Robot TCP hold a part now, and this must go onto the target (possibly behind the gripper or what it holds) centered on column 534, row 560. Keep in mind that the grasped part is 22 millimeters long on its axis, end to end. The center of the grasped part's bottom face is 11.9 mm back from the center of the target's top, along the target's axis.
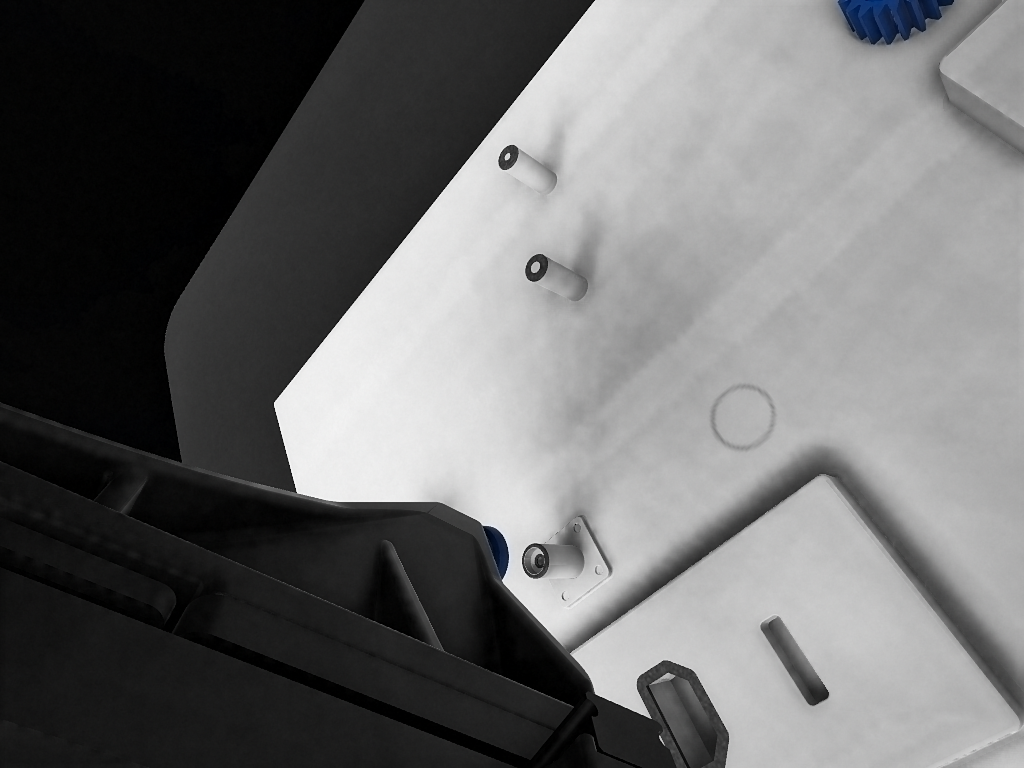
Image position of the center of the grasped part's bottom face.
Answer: (487, 557)
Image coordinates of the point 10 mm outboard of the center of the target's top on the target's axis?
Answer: (507, 560)
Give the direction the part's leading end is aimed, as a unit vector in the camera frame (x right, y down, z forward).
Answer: [0.66, 0.21, 0.72]
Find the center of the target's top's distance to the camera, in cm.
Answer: 17.3 cm
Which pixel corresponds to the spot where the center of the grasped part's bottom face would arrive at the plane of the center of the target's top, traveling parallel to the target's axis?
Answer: (519, 558)
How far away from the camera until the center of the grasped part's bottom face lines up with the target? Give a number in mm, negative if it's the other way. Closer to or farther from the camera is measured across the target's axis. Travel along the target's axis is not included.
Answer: -4.6
